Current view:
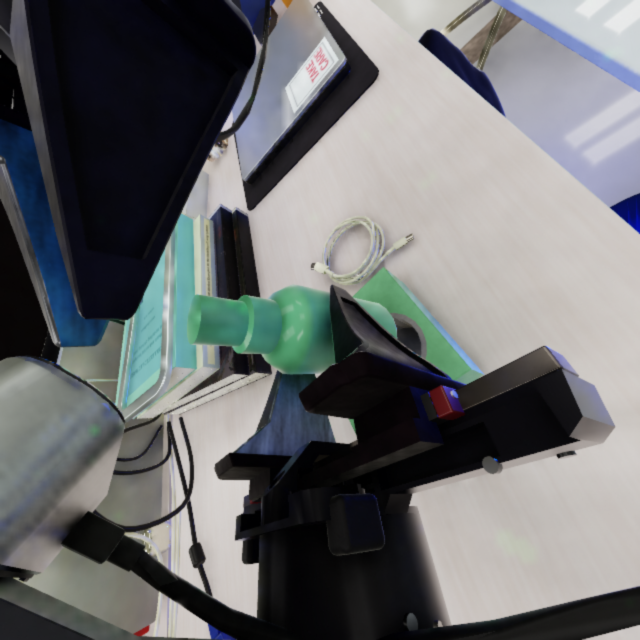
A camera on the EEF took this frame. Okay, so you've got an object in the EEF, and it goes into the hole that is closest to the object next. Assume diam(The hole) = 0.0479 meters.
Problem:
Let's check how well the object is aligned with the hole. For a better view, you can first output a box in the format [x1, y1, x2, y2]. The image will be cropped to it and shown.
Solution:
[60, 140, 450, 530]
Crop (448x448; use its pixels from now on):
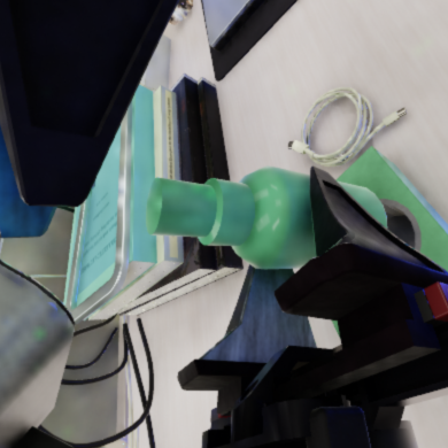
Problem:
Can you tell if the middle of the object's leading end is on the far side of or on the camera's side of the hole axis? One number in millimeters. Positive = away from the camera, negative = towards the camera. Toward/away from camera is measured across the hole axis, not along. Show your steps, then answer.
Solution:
Leading end at (355,226), hole at (377,240)
Gap along the axis ≈ 25.1 mm
Pushed straight in, it lands at (374,233)
Its miss has a component of 5.3 px away from the camera
Scale that way ≈ 1.42 px/mm
Offset = 5.3 / 1.42 = 3.7 mm
Final answer: 3.7
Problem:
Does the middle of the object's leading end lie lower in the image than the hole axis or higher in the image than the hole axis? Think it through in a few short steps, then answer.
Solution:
Leading end at (355,226), hole at (377,240)
Gap along the axis ≈ 25.1 mm
Pushed straight in, it lands at (374,233)
Its miss has a component of 5.9 px up in the image
Scale that way ≈ 1.55 px/mm
Offset = 5.9 / 1.55 = 3.8 mm
Final answer: higher
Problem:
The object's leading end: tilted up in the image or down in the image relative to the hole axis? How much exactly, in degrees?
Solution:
up, 9 degrees
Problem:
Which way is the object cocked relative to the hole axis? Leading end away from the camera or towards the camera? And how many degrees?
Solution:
towards, 9 degrees
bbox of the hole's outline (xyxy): [345, 204, 415, 278]
